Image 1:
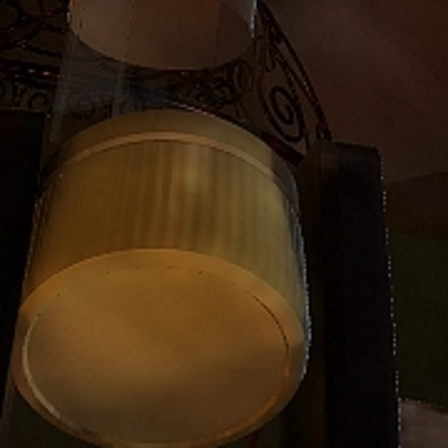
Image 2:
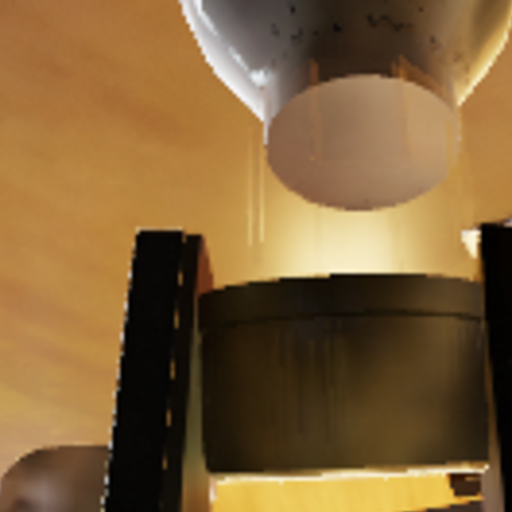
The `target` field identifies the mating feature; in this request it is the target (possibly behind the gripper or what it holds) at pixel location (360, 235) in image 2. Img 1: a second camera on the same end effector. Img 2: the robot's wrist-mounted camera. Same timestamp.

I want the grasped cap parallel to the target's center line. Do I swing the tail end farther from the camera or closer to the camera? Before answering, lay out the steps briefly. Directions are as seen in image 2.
If it were straight, the grasped cap would be seen about 54° from end-on
It's seen about 81° from end-on
Its tail end leans 81 - 54 = 27° farther from the camera, so its leading end points closer to the camera
Answer: Closer
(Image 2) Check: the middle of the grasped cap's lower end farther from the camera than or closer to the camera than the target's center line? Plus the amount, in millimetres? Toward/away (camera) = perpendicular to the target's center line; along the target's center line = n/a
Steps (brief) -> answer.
Image 2: leading end at (341, 299), target at (360, 235)
Image 1: leading end at (165, 217), target at (153, 142)
Let g be the gap along the axis, d the offset away from image 2's camera, and s the offset to the right in image 2
s ≈ -2.6 mm
In image 2 it looks 7.1 mm out along the axis: 0.78 g + 0.63 d + 0.01 s = 7.1
In image 1 it looks 8.5 mm out along the axis: 0.94 g - 0.35 d - 0.01 s = 8.5
Solving: g = 9.1 mm, d = 0.1 mm
Answer: 0.1 mm farther
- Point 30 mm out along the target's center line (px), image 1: (121, 408)
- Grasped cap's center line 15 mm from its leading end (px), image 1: (159, 322)
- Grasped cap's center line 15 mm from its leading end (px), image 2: (347, 431)
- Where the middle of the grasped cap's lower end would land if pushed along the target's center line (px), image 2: (338, 237)
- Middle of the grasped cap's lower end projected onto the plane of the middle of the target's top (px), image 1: (173, 145)
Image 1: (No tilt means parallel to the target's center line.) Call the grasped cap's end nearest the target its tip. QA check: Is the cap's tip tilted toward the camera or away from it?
The tip is tilted 27° away from the camera.
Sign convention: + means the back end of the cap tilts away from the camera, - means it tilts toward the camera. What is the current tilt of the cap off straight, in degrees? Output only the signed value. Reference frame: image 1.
-27
